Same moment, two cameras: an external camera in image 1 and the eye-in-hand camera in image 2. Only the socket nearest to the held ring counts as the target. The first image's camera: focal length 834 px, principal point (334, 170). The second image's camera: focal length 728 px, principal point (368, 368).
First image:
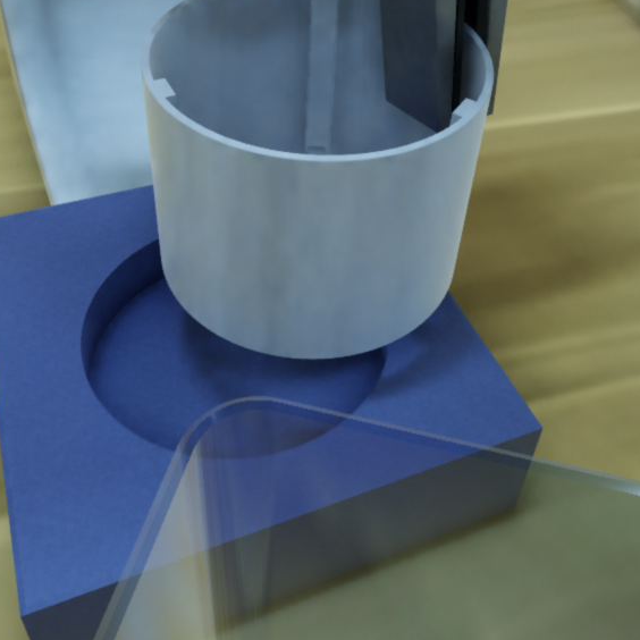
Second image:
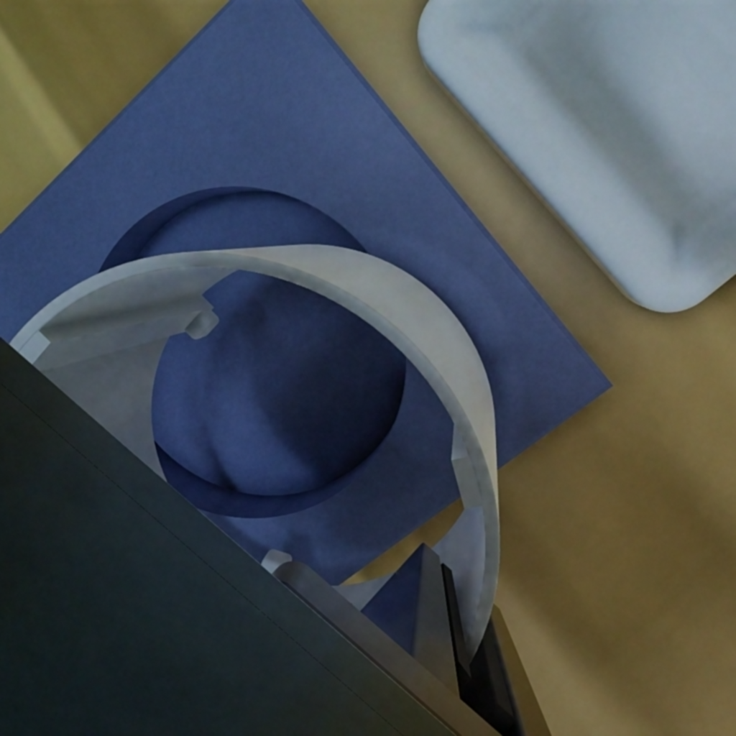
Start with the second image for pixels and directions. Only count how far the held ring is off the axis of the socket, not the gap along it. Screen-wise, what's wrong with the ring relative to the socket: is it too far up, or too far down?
It's too far down on the screen.

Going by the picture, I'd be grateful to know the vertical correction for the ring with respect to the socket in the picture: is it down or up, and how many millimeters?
Up, 13 mm

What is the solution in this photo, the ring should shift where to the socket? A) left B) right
A

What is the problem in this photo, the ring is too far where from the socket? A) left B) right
B
